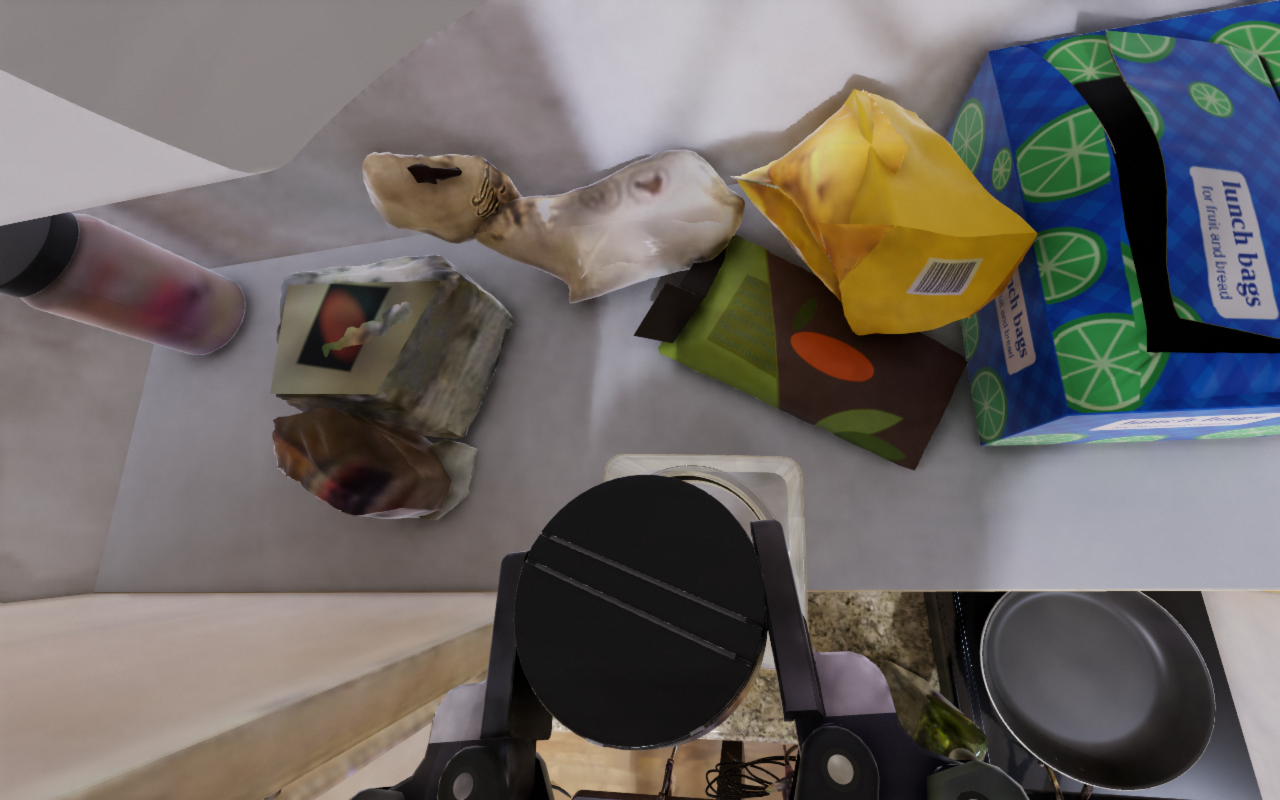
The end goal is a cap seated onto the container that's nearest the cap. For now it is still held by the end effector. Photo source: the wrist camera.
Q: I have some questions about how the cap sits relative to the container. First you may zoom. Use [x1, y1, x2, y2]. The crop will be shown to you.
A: [450, 290, 960, 800]
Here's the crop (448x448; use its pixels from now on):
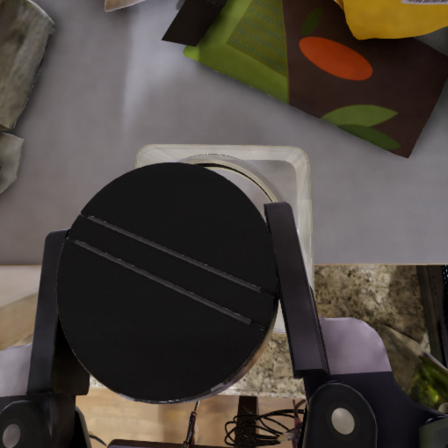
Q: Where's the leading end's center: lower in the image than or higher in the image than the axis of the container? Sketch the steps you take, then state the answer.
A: Leading end at (177, 280), container at (206, 240)
Gap along the axis ≈ 12.4 mm
Pushed straight on, it lands at (184, 273)
Its miss has a component of 34.0 px toward the bottom of the picture
Scale that way ≈ 3.41 px/mm
Offset = 34.0 / 3.41 = 10.0 mm
Answer: lower
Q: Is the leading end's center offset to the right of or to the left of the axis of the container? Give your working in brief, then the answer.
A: Leading end at (177, 280), container at (206, 240)
Gap along the axis ≈ 12.4 mm
Pushed straight on, it lands at (184, 273)
Its miss has a component of 22.3 px left
Scale that way ≈ 3.18 px/mm
Offset = 22.3 / 3.18 = 7.0 mm
Answer: left
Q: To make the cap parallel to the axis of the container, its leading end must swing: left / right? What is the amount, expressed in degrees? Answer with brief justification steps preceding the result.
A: Leading end at (177, 280)
20 mm back along its center line: (160, 263)
If it were straight, that would be at (161, 295)
The difference has a component of 2.7 px left
At about 4.05 px/mm, that's 2.7 / 4.05 = 0.7 mm
Its tail end leans asin(0.7 / 20) = 2° that way, so its leading end points right
Answer: left, 2 degrees
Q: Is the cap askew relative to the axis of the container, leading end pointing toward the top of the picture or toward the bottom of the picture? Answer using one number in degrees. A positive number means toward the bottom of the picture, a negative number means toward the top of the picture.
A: 20
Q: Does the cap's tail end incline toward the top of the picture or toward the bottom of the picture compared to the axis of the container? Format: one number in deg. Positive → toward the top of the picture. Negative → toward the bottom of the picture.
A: 20
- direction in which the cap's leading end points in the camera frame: [0.22, 0.56, 0.80]
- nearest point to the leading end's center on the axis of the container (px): (201, 244)
